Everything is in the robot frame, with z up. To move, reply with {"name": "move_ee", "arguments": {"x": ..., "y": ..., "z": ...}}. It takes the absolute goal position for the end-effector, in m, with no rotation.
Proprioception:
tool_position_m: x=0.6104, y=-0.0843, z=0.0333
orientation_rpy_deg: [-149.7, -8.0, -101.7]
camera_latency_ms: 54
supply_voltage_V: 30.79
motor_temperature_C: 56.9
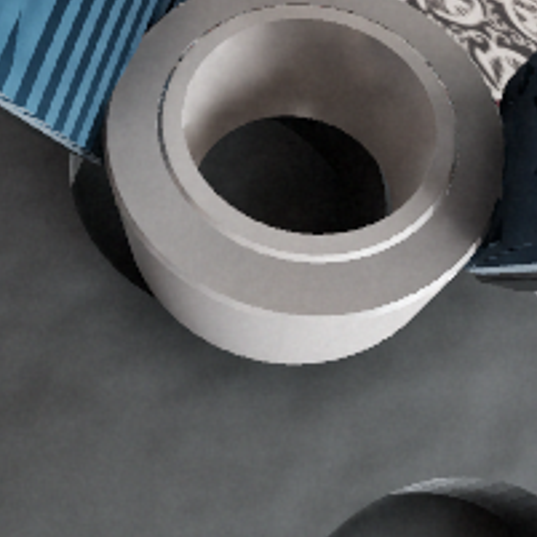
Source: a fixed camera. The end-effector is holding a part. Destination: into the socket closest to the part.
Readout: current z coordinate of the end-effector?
0.0333
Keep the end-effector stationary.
{"name": "move_ee", "arguments": {"x": 0.6104, "y": -0.0843, "z": 0.0333}}
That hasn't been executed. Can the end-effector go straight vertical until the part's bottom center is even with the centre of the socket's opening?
{"name": "move_ee", "arguments": {"x": 0.6104, "y": -0.0843, "z": 0.0267}}
